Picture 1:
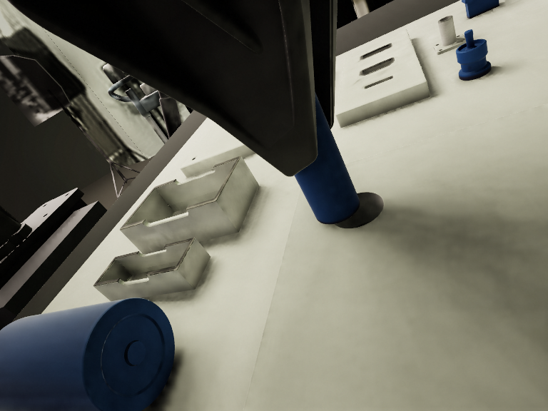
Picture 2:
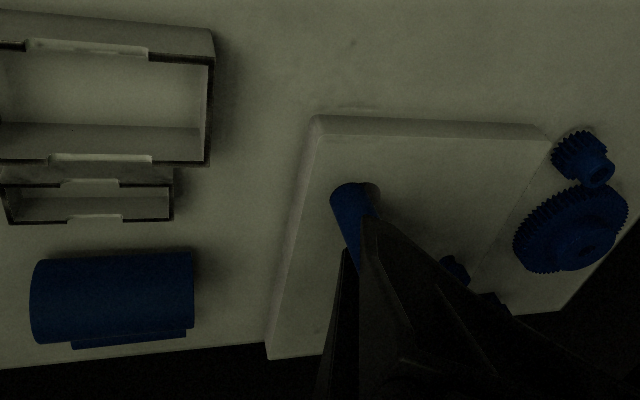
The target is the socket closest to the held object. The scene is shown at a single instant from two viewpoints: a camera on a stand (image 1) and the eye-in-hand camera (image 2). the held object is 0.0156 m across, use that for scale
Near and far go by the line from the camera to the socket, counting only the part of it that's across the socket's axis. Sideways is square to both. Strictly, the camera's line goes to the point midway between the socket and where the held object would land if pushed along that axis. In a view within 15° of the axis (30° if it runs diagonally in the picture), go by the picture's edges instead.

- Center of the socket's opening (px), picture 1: [356, 209]
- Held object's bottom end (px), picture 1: [337, 209]
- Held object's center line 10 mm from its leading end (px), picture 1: [327, 186]
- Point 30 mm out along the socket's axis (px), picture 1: [321, 131]
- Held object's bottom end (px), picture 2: [347, 196]
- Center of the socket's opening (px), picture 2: [360, 198]
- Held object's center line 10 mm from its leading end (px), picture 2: [355, 213]
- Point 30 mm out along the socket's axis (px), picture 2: [385, 252]
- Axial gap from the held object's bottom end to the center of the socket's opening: 0.5 mm
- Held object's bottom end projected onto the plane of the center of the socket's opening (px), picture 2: [347, 195]
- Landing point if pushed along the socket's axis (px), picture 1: [338, 210]
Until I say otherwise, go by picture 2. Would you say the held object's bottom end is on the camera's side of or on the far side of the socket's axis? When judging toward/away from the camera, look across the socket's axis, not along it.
Camera's side
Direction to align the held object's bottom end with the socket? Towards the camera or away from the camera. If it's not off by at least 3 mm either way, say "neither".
Away
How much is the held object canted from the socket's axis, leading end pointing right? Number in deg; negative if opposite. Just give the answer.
-0.8
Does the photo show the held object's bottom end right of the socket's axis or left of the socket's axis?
Left
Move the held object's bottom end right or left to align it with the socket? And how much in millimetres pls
4.6 mm right
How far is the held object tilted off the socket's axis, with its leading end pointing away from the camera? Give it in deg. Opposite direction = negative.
+0.2
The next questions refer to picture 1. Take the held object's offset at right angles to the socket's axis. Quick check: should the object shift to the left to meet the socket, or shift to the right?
It should shift to the right.
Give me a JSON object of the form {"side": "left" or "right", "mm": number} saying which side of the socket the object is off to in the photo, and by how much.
{"side": "left", "mm": 5.6}
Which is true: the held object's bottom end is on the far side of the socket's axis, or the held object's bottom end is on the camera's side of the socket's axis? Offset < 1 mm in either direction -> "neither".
Far side
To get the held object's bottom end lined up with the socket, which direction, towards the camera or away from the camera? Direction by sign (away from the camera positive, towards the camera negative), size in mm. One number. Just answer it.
-3.6
